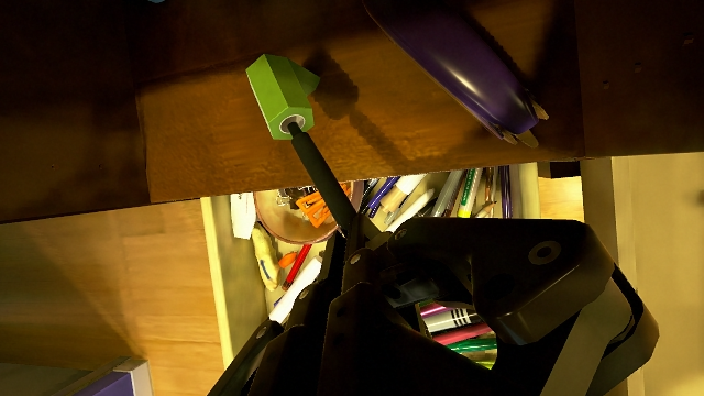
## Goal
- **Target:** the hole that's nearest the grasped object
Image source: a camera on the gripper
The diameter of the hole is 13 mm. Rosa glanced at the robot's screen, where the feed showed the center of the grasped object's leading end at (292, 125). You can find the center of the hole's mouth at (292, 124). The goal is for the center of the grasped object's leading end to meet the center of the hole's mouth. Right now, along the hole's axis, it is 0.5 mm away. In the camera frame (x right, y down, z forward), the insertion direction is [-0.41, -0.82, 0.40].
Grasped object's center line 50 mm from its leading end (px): (335, 198)
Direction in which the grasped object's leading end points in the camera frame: [-0.48, -0.78, 0.39]
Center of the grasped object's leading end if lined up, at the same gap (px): (292, 125)
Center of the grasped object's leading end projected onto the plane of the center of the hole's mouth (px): (291, 124)

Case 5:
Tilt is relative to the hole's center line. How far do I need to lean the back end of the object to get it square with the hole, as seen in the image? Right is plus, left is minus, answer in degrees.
-5°
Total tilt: 5°
